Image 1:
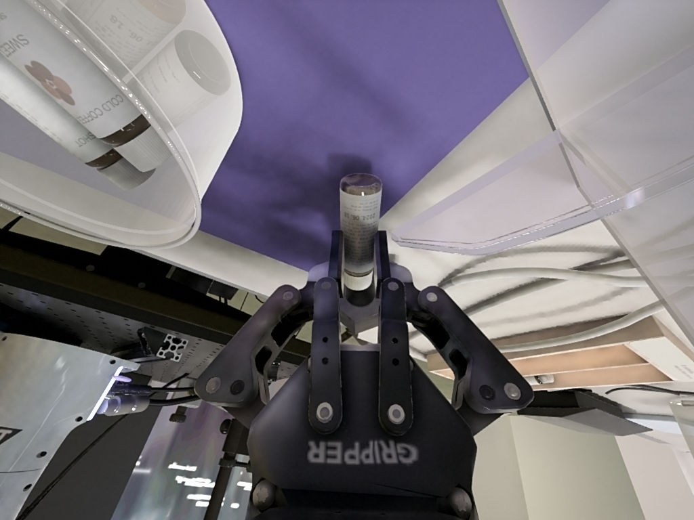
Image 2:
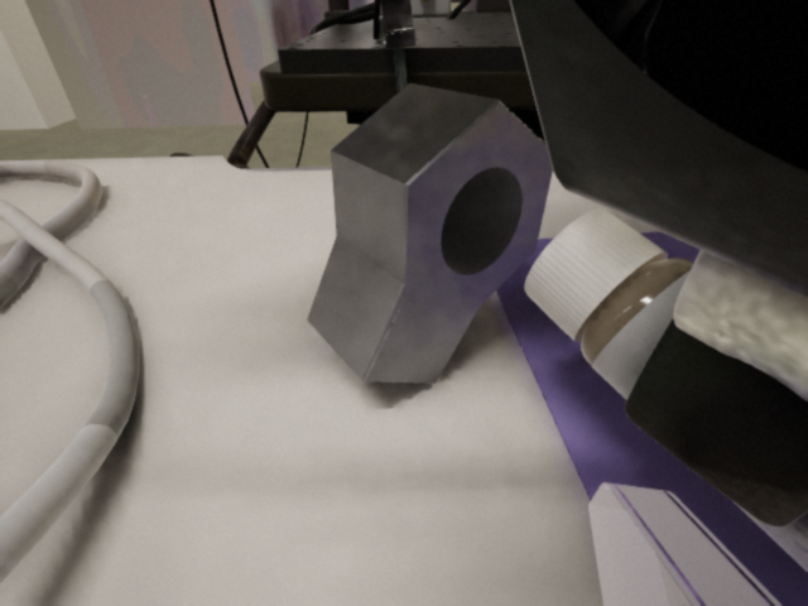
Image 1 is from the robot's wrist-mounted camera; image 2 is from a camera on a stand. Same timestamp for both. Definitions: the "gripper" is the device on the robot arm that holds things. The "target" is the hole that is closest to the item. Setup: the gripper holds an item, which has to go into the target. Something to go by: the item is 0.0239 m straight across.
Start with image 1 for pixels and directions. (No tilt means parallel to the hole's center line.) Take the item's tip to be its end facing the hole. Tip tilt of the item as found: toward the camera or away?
As found, the tip is tilted 16° toward the camera.

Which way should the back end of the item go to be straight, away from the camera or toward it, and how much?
Toward the camera, 16 degrees.

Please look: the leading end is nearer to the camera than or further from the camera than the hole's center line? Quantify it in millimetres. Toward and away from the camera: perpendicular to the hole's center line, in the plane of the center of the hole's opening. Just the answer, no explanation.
Nearer, 0.2 mm

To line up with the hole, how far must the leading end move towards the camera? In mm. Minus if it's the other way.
-0.2

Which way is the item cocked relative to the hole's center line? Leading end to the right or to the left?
Left

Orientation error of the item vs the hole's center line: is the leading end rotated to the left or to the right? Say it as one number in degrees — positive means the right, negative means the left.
-2

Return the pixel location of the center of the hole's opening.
(359, 292)

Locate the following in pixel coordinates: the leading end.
(357, 280)

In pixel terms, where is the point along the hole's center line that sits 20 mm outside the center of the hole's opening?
(359, 280)

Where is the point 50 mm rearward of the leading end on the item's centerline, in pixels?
(359, 223)

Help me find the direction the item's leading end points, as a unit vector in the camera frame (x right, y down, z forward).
[0.00, 0.78, 0.63]

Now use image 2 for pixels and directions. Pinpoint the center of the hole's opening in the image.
(483, 224)

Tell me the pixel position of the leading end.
(563, 253)

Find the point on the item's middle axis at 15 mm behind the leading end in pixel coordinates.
(627, 305)

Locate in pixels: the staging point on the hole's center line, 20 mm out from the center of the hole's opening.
(558, 258)

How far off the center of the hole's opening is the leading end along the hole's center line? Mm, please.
19.7 mm

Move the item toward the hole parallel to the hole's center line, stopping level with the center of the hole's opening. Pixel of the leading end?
(489, 220)

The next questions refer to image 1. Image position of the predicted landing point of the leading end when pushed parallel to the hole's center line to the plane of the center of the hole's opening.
(357, 292)
